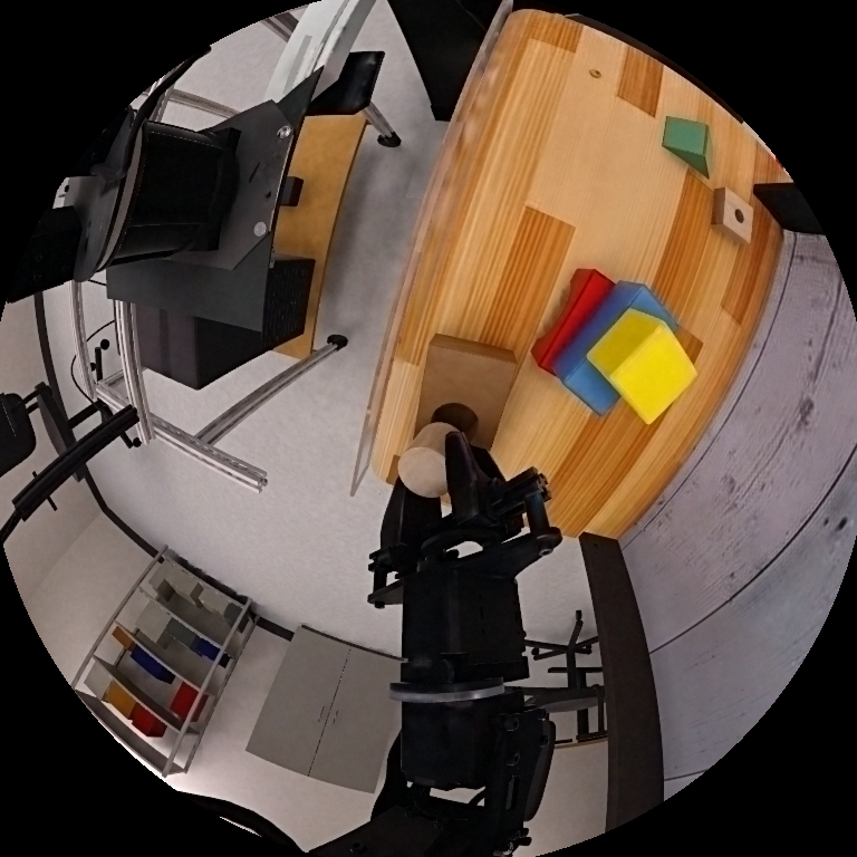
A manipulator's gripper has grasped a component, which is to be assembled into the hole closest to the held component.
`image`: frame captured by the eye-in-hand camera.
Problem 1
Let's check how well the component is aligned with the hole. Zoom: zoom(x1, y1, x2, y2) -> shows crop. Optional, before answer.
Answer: zoom(390, 370, 530, 510)
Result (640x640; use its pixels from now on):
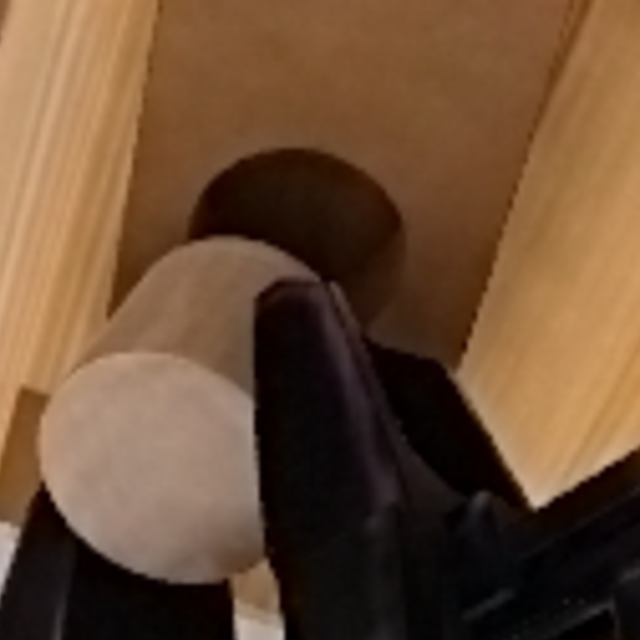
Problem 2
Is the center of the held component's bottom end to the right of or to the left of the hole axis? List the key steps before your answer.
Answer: Leading end at (239, 343), hole at (296, 250)
Gap along the axis ≈ 16.7 mm
Pushed straight in, it lands at (255, 274)
Its miss has a component of 35.8 px to the left
Scale that way ≈ 7.65 px/mm
Offset = 35.8 / 7.65 = 4.7 mm
Answer: left
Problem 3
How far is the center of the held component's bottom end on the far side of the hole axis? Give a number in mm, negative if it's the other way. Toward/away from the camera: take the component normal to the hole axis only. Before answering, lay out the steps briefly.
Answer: Leading end at (239, 343), hole at (296, 250)
Gap along the axis ≈ 16.7 mm
Pushed straight in, it lands at (255, 274)
Its miss has a component of 31.9 px further from the camera
Scale that way ≈ 6.67 px/mm
Offset = 31.9 / 6.67 = 4.8 mm
Answer: 4.8
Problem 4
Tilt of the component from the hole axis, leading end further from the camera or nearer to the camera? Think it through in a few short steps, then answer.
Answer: Leading end at (239, 343)
20 mm back along its center line: (190, 426)
If it were straight, that would be at (217, 443)
The difference has a component of 9.1 px nearer to the camera
At about 7.28 px/mm, that's 9.1 / 7.28 = 1.2 mm
Its back end leans asin(1.2 / 20) = 3° that way, so its leading end points further from the camera
Answer: further
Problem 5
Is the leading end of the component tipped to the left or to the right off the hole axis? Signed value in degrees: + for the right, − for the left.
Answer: 9
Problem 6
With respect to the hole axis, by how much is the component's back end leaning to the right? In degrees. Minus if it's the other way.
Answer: -9
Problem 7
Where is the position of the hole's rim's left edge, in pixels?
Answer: (187, 228)
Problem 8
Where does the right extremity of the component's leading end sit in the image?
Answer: (351, 375)
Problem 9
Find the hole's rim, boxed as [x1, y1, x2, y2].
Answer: [186, 148, 407, 344]
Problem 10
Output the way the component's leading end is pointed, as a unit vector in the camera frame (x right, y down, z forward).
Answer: [0.30, -0.40, 0.86]
